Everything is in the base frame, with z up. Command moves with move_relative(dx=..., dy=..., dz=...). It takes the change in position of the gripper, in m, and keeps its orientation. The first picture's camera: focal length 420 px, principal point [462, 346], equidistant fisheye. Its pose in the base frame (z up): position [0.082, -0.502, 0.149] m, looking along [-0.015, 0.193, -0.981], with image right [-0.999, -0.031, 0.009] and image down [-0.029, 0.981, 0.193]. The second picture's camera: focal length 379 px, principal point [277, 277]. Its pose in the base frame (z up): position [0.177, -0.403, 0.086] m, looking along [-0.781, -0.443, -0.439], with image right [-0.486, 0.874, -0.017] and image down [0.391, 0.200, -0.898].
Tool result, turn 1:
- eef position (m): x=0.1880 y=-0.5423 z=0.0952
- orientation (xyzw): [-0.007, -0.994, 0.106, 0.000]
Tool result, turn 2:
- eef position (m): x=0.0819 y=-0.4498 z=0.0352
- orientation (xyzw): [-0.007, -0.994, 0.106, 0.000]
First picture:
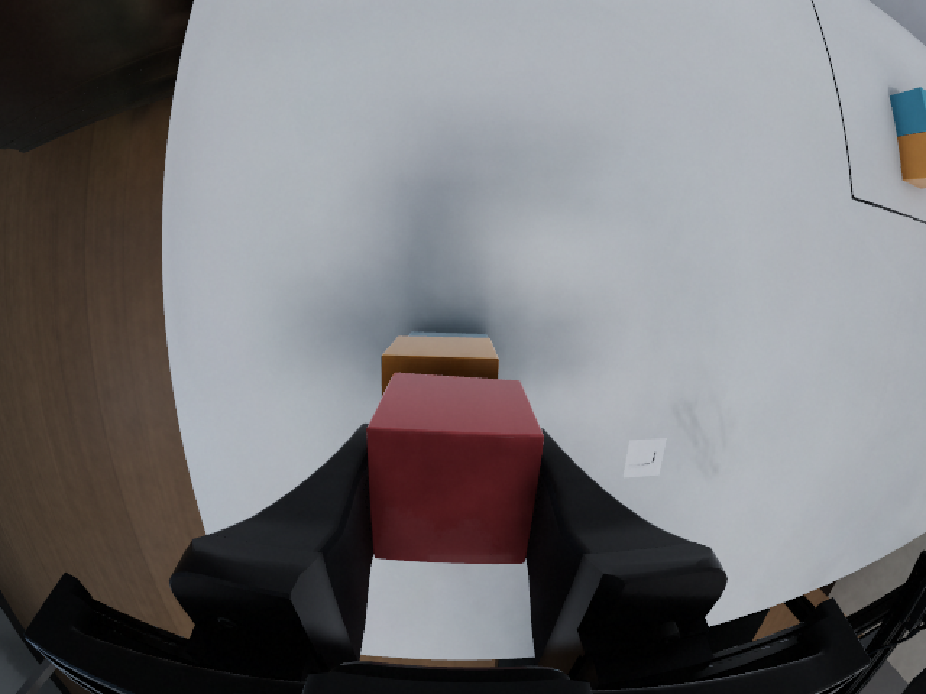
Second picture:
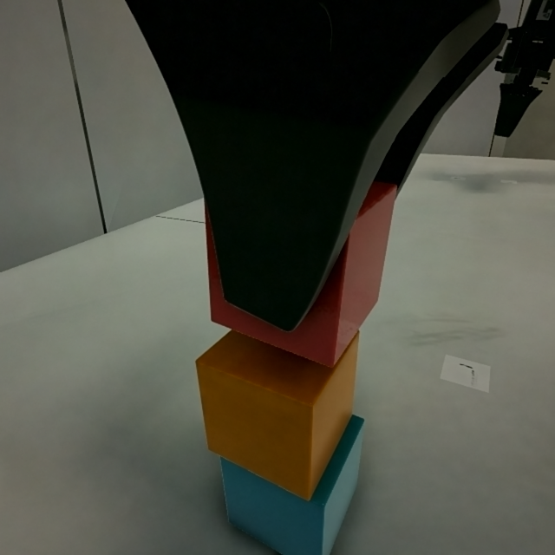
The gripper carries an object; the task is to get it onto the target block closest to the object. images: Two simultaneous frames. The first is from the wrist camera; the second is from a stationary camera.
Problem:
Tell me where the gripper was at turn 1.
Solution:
x=0.1880 y=-0.5423 z=0.0952
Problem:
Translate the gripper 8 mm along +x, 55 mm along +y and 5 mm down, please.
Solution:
move_relative(dx=0.0080, dy=0.0550, dz=-0.0050)
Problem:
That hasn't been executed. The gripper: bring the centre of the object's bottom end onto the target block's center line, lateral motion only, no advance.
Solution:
move_relative(dx=0.0057, dy=-0.0034, dz=0.0000)
